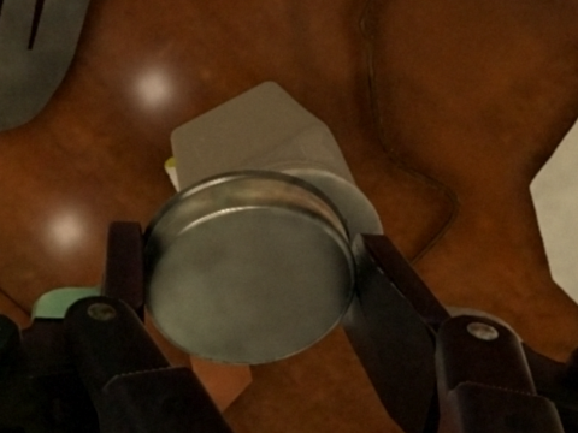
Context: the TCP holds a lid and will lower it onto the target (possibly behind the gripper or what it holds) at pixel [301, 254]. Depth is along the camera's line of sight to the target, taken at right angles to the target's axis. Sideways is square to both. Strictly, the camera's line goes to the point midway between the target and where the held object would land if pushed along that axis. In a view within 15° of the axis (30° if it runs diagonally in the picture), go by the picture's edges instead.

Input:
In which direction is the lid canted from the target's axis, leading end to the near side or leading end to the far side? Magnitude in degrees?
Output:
Near side, 16°
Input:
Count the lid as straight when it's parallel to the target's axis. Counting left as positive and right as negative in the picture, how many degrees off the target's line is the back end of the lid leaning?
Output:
8°
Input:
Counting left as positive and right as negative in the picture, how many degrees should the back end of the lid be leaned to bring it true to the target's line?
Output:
-8°
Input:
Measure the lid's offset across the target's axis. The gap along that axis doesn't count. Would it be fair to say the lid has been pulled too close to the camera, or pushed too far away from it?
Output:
pulled
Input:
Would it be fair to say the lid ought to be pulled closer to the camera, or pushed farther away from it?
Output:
pushed
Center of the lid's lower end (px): [242, 257]
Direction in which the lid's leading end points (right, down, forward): [0.02, -0.59, 0.81]
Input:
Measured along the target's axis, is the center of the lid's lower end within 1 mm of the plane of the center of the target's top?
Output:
No
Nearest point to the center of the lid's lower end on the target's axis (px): [318, 281]
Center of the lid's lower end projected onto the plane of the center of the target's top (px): [232, 232]
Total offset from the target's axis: 17.2 mm
